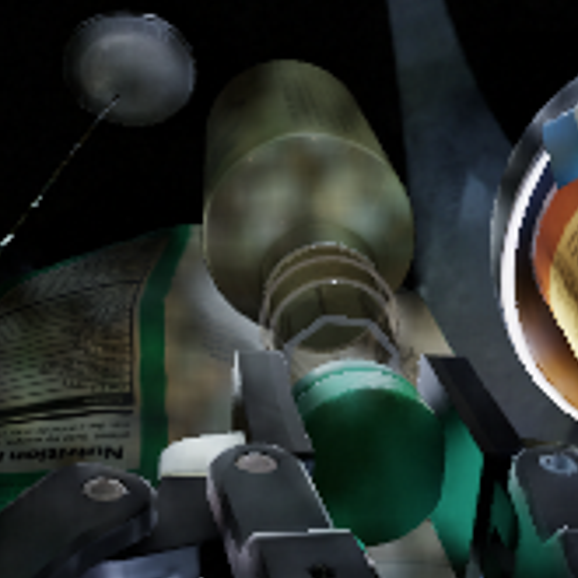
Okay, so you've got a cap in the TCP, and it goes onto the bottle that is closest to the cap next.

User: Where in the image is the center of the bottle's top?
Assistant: (339, 369)

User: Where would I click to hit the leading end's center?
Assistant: (349, 434)

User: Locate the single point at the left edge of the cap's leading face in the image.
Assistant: (273, 452)

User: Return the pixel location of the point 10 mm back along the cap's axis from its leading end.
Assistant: (360, 455)

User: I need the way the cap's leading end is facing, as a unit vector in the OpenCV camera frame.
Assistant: [-0.02, -0.30, 0.95]

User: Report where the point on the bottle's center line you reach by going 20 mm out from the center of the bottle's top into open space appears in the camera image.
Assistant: (352, 429)

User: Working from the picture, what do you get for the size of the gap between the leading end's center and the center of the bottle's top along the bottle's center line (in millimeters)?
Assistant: 12 mm

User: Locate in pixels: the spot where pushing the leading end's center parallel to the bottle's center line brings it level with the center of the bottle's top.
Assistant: (341, 399)

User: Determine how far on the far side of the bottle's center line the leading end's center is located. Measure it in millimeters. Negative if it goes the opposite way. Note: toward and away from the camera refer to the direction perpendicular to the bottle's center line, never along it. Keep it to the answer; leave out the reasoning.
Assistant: +6

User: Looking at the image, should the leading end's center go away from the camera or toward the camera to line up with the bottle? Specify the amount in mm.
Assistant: toward, 6 mm

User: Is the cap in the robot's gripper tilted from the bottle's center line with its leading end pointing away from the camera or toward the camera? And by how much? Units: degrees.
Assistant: away, 10.5 degrees

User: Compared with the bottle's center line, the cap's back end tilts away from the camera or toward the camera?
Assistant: toward

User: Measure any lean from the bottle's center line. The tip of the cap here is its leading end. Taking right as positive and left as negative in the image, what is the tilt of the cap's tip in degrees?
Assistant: -6.0°
